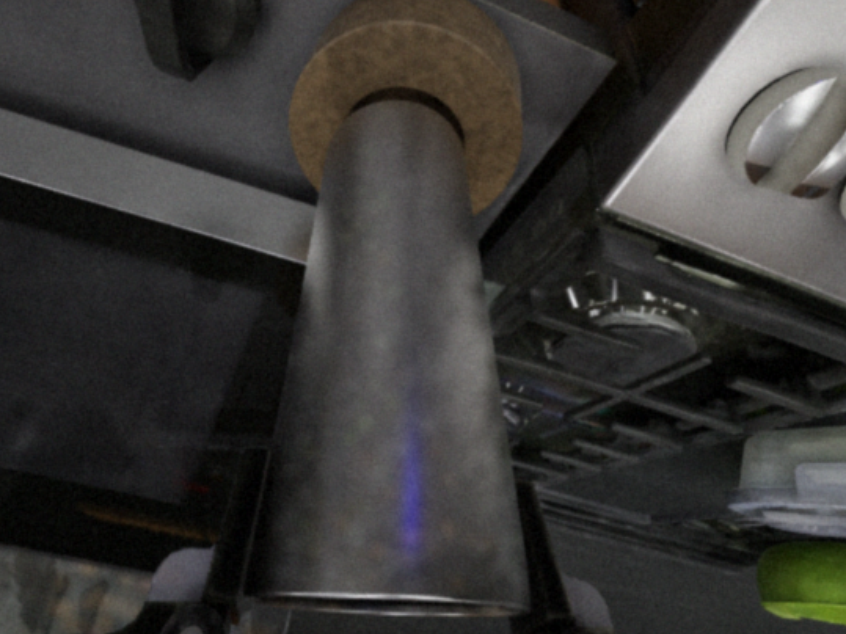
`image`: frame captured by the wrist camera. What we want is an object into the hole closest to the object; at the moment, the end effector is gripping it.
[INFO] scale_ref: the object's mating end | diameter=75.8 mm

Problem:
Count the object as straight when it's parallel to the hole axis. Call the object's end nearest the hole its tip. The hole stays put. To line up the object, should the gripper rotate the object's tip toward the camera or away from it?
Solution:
Rotate the tip 4° toward the camera.

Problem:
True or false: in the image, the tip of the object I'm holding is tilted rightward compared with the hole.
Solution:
False

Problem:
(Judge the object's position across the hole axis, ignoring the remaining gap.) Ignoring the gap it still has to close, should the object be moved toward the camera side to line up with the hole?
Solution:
No

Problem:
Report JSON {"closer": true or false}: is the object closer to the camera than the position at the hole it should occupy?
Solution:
{"closer": true}

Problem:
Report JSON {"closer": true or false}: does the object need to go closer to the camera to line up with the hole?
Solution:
{"closer": false}
